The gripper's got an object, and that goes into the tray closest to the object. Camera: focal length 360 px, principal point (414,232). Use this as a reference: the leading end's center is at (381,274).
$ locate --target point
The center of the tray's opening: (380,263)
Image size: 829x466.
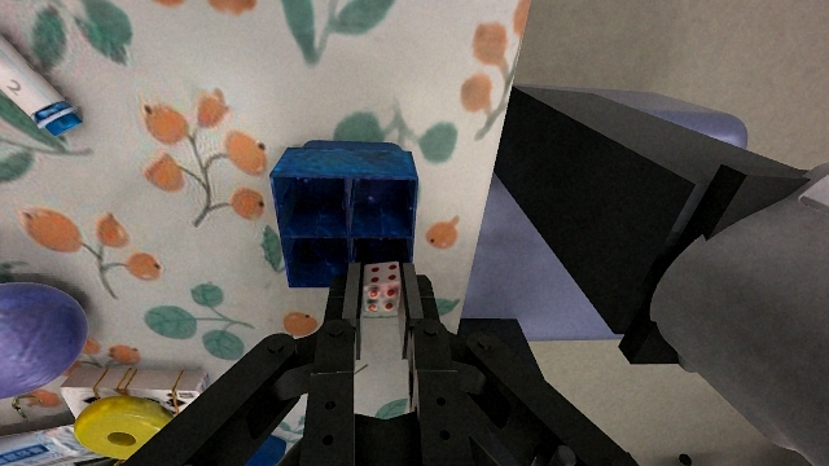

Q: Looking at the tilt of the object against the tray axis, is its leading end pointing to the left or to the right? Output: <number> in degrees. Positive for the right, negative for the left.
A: 0
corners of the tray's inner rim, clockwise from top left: (350,238), (411,238), (408,285), (351,286)
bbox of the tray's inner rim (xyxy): [350, 238, 411, 286]
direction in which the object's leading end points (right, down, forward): [-0.10, -0.53, 0.84]
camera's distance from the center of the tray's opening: 17.9 cm
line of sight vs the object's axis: 39°
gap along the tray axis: 11.9 mm
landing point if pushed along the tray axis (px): (381,259)
